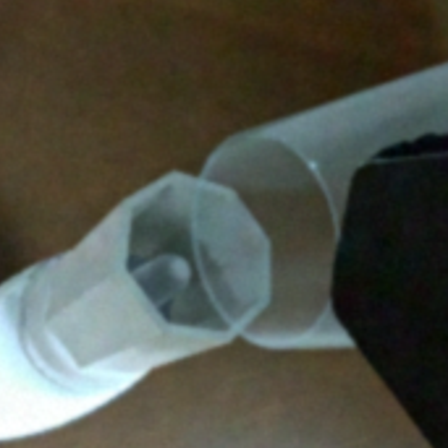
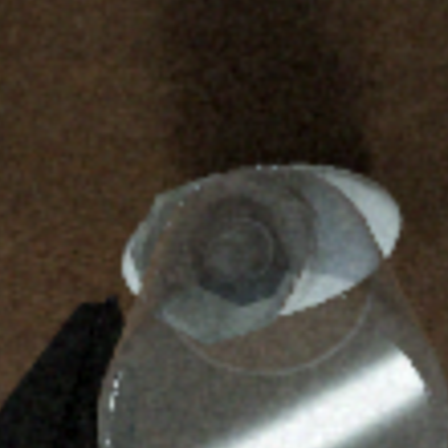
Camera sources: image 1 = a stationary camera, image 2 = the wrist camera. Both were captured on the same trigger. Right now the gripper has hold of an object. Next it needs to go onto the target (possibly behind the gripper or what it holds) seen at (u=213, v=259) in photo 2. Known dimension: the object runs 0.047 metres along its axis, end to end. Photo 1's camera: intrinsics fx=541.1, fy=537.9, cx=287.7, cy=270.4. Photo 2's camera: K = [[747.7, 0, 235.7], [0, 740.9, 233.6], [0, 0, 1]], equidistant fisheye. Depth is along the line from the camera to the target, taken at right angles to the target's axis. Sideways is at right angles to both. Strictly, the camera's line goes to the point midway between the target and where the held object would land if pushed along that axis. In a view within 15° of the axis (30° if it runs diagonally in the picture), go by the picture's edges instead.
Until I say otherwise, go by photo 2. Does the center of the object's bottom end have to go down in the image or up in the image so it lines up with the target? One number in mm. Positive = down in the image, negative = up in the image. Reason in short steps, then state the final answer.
Leading end at x=266, y=275, target at x=213, y=259
Gap along the axis ≈ 6.5 mm
Pushed straight on, it lands at x=271, y=271
Its miss has a component of 10.9 px down in the image
Scale that way ≈ 6.64 px/mm
Offset = 10.9 / 6.64 = 1.6 mm
=> -1.6
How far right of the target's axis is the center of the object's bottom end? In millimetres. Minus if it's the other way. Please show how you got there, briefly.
Leading end at x=266, y=275, target at x=213, y=259
Gap along the axis ≈ 6.5 mm
Pushed straight on, it lands at x=271, y=271
Its miss has a component of 58.6 px right
Scale that way ≈ 6.65 px/mm
Offset = 58.6 / 6.65 = 8.8 mm
=> 8.8
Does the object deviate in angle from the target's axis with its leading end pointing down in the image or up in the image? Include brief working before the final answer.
Leading end at x=266, y=275
30 mm back along its center line: x=270, y=364
If it were straight, that would be at x=231, y=301
The difference has a component of 63.9 px down in the image
At about 9.69 px/mm, that's 63.9 / 9.69 = 6.6 mm
Its rear end leans asin(6.6 / 30) = 13° that way, so its leading end points up in the image
=> up
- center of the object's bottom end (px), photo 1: x=277, y=238
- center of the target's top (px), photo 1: x=201, y=255
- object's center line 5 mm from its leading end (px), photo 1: x=303, y=234
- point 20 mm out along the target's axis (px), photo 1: x=285, y=204
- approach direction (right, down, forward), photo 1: [-0.60, 0.27, 0.75]
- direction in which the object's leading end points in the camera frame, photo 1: [-0.75, 0.09, 0.65]
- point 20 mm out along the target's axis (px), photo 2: x=182, y=270
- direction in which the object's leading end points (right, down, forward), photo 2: [0.02, -0.25, 0.97]
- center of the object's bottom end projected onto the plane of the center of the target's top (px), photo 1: x=252, y=252
